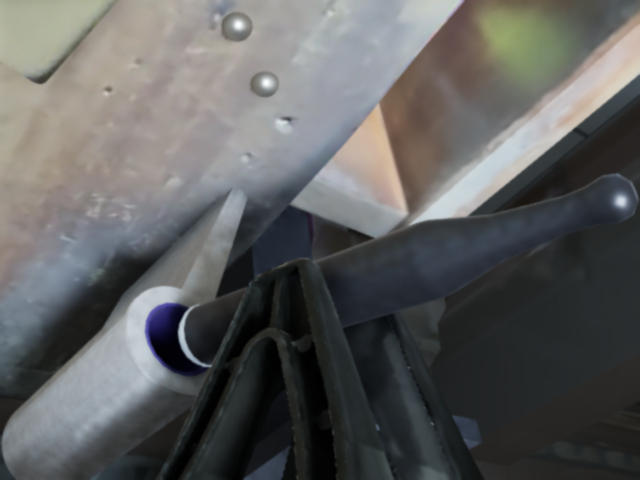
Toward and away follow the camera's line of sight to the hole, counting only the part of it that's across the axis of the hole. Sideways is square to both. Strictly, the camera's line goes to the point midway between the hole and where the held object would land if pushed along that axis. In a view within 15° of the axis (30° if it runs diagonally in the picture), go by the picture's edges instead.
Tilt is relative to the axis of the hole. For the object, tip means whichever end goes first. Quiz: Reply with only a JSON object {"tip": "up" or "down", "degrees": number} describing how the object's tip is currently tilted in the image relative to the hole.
{"tip": "up", "degrees": 14}

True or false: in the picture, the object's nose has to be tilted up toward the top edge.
False

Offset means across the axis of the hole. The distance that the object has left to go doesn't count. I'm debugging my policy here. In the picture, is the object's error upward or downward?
Downward

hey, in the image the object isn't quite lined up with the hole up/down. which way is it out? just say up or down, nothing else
down

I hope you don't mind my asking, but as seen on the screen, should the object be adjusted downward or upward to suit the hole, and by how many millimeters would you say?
Upward, 2.1 mm
